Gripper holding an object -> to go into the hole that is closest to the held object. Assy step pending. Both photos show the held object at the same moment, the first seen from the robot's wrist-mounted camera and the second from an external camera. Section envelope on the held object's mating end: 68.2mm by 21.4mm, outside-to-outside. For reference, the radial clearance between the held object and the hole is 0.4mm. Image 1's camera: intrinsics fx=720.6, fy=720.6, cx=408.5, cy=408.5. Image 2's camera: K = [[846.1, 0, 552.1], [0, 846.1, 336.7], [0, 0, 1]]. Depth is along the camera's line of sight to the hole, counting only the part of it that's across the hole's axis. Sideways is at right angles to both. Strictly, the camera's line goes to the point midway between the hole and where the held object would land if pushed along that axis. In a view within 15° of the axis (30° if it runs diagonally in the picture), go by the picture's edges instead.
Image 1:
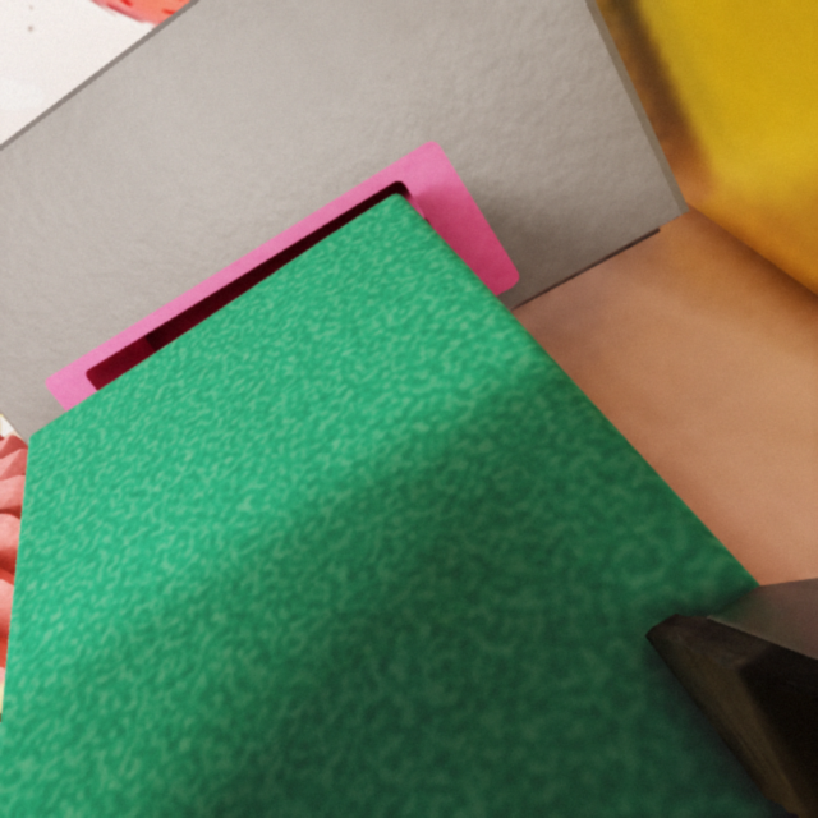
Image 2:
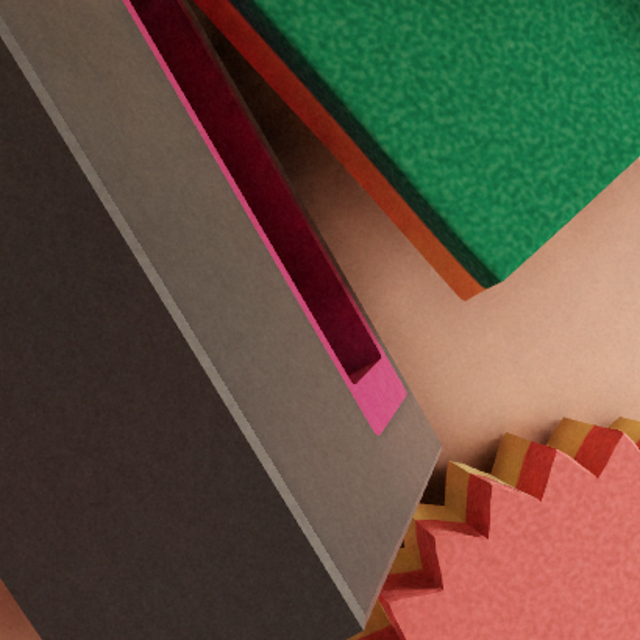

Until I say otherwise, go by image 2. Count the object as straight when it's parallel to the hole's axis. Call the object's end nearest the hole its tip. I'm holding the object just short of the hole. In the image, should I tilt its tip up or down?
Up
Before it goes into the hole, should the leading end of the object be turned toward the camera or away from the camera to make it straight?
away
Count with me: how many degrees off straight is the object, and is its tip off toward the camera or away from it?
28 degrees, toward the camera.
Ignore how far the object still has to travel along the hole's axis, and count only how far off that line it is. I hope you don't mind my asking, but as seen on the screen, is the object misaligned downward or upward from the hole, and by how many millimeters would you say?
Upward, 1 mm
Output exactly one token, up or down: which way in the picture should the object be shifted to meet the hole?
down
